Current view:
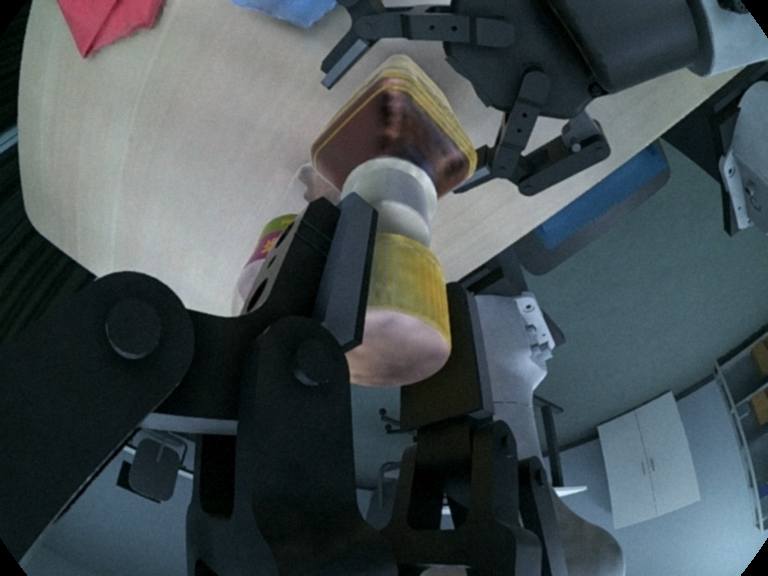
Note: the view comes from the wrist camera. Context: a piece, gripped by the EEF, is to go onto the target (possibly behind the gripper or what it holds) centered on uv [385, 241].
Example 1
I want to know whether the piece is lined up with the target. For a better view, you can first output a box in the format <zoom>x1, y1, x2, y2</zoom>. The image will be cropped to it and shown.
<zoom>270, 200, 510, 440</zoom>
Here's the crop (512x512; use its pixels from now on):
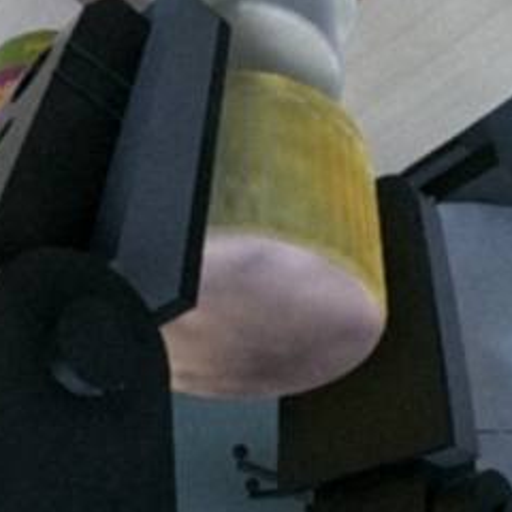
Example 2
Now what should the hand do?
Move the piece 4.0 mm nearer to the camera. Then slide it straight on.
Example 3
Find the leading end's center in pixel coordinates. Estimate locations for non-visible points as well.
(238,176)
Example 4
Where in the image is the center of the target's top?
(245,87)
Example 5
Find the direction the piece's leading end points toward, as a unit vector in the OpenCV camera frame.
[0.04, -0.72, 0.70]
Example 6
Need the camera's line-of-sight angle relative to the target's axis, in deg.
37.8°
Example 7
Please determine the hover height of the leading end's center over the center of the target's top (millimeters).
12.4 mm
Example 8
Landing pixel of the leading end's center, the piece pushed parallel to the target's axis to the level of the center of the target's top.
(244,111)
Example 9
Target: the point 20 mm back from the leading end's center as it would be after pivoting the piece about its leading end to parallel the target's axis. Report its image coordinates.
(226,316)
